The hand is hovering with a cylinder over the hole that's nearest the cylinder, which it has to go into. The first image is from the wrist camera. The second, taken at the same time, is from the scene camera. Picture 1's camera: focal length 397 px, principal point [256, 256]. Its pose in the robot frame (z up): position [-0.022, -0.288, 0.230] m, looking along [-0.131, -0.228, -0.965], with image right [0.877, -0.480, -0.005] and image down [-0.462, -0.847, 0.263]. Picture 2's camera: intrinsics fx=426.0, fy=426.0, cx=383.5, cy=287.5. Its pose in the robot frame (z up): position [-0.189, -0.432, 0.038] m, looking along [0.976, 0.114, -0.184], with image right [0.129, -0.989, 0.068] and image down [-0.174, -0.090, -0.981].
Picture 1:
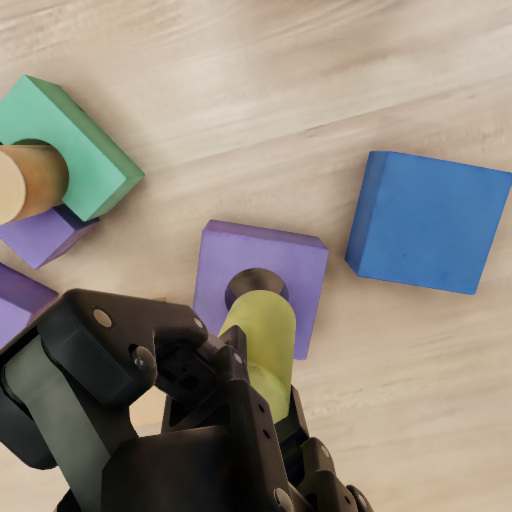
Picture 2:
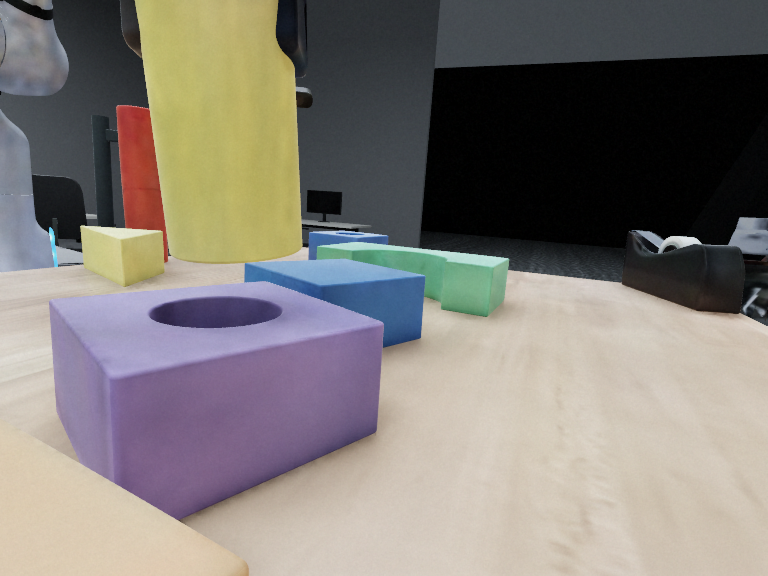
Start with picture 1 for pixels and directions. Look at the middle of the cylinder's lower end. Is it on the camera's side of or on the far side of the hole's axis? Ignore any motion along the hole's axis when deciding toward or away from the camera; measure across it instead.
Far side
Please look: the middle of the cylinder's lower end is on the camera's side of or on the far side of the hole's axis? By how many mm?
Far side, 6 mm
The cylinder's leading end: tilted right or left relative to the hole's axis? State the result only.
Right
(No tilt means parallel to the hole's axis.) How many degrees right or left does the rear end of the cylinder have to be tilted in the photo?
7.0° right.
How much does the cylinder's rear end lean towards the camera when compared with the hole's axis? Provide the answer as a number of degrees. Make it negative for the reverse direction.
-1.2
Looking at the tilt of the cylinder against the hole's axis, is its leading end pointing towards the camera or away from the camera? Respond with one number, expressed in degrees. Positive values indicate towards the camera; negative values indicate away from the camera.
1.2
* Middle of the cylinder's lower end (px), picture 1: [262, 320]
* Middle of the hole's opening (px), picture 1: [256, 298]
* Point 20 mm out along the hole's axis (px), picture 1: [256, 311]
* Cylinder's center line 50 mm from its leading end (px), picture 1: [249, 369]
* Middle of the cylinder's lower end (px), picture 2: [239, 249]
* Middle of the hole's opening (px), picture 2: [219, 310]
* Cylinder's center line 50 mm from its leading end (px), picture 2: [223, 69]
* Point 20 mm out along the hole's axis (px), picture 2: [218, 247]
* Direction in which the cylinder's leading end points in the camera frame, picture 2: [-0.01, 0.96, 0.29]
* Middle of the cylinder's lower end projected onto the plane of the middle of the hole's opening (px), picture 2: [238, 312]
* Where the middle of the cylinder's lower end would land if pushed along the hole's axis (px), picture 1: [261, 307]
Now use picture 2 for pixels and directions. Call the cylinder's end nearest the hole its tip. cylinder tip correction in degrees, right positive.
-5.0
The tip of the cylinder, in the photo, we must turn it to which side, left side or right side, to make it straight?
left
